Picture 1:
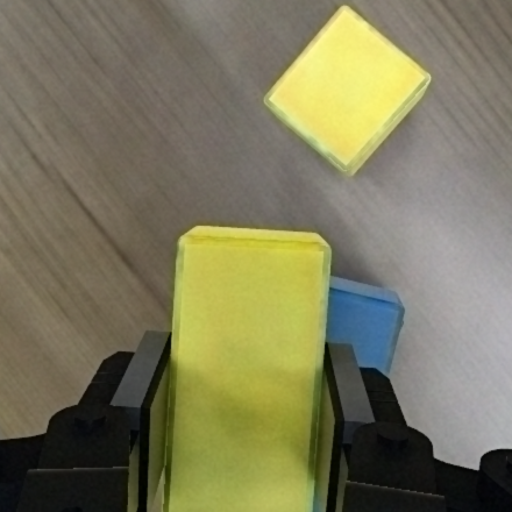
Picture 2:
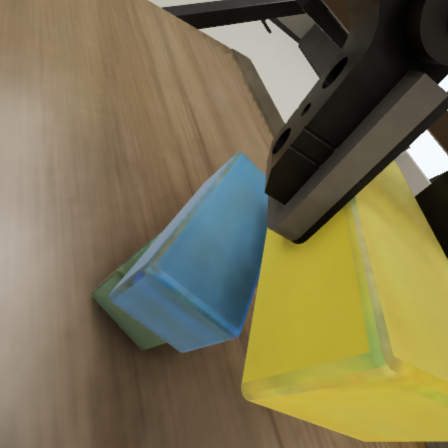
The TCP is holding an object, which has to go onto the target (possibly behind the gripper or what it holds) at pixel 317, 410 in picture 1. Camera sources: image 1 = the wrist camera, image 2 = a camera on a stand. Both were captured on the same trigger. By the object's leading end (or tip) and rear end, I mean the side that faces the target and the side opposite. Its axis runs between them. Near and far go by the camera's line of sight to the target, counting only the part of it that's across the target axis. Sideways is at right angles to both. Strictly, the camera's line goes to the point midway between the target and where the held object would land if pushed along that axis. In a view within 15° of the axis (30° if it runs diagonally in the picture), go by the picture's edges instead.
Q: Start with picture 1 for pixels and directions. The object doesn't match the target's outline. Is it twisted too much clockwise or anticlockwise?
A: anticlockwise

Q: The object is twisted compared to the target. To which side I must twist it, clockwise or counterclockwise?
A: Clockwise

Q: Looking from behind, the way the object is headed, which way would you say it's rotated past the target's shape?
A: Counterclockwise.

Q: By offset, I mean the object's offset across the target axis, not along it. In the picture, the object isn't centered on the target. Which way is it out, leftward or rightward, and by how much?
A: Leftward, 19.5 mm

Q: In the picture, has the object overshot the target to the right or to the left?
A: It has overshot to the left.

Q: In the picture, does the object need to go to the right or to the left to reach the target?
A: It needs to go to the right.

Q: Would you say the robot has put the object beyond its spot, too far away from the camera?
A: No

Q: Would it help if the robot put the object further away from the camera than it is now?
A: Yes

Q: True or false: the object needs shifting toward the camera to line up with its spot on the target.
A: False

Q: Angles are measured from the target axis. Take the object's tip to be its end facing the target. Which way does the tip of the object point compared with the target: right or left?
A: Left

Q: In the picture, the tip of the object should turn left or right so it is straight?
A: right

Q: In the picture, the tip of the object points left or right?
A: left
